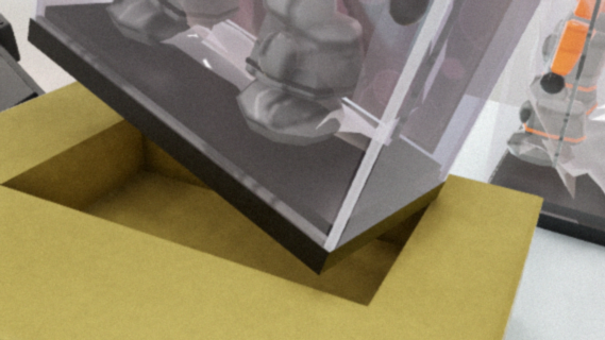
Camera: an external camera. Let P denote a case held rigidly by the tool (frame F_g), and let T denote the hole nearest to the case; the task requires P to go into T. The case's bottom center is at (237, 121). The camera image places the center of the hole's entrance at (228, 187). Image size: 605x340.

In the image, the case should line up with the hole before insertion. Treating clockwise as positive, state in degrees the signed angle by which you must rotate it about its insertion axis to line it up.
-13°

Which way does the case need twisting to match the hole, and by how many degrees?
Counterclockwise, 13°

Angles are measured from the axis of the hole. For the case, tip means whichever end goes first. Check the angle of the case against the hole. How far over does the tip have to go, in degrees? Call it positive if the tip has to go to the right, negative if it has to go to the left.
+15°

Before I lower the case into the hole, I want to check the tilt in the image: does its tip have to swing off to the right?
Yes

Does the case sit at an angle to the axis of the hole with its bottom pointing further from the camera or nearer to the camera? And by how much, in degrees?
6° further

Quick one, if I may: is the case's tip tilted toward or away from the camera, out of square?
Away

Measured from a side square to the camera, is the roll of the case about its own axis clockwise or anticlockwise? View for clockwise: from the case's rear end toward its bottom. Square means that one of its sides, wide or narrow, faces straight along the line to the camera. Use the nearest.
clockwise

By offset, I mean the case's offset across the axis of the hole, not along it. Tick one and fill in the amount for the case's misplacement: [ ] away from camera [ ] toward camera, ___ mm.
Away from camera, 5.4 mm

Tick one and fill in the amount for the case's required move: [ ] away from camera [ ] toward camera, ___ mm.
Toward camera, 5.4 mm

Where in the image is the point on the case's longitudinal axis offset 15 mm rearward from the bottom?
(255, 61)

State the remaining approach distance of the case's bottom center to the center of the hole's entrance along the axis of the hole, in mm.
13.7 mm

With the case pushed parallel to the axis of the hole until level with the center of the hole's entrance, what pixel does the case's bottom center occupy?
(237, 175)

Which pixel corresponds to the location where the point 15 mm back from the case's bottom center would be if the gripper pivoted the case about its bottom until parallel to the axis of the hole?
(236, 56)
